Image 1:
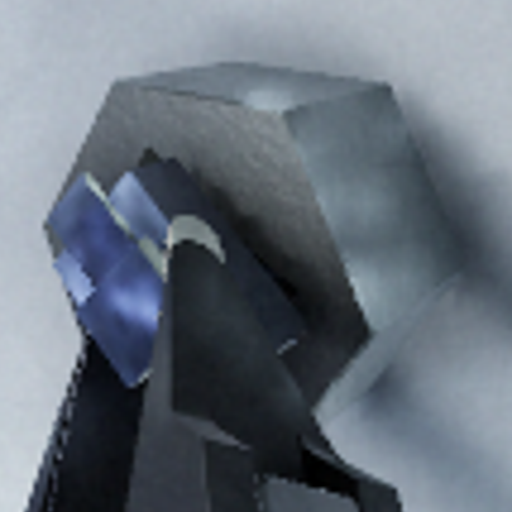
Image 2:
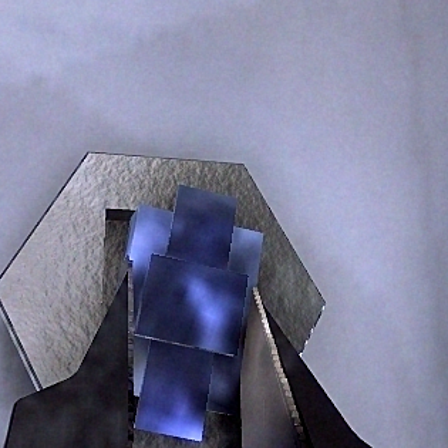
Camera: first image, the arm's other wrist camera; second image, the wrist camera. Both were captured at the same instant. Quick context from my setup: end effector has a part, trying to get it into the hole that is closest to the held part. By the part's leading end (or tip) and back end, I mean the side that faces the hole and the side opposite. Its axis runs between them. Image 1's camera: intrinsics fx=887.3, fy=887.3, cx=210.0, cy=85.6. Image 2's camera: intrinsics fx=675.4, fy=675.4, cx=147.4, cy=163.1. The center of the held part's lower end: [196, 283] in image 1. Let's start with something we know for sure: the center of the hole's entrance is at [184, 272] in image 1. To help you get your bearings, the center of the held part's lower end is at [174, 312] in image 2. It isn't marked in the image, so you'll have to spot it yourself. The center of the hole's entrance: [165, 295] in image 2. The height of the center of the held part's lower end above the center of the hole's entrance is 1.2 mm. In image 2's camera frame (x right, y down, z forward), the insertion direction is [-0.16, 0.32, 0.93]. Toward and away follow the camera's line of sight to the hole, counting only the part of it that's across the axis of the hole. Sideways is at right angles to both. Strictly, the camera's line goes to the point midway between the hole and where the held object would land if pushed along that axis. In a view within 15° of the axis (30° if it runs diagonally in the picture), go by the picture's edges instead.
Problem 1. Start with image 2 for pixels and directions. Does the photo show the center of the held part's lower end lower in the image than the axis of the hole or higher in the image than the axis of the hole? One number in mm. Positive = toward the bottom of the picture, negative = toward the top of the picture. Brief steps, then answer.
Leading end at [174, 312], hole at [165, 295]
Gap along the axis ≈ 1.2 mm
Pushed straight in, it lands at [172, 313]
Its miss has a component of 17.7 px toward the bottom of the picture
Scale that way ≈ 6.51 px/mm
Offset = 17.7 / 6.51 = 2.7 mm
Answer: +2.7
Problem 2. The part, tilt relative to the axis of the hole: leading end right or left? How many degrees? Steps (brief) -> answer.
Leading end at [174, 312]
10 mm back along its center line: [189, 305]
If it were straight, that would be at [188, 303]
The difference has a component of 0.9 px right
At about 7.01 px/mm, that's 0.9 / 7.01 = 0.1 mm
Its back end leans asin(0.1 / 10) = 1° that way, so its leading end points left
Answer: Left, 1°
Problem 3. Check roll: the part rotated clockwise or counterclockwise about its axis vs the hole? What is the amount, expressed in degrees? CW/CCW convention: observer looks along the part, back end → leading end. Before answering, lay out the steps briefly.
Across its leading end, its midline runs from [158, 400] to [188, 231]
Matched to the hole, that would run from [172, 402] to [175, 229]
So it's rolled about 9° clockwise
Answer: Clockwise, 9°
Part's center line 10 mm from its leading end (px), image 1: [146, 309]
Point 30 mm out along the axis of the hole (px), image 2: [215, 258]
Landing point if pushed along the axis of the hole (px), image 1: [202, 281]
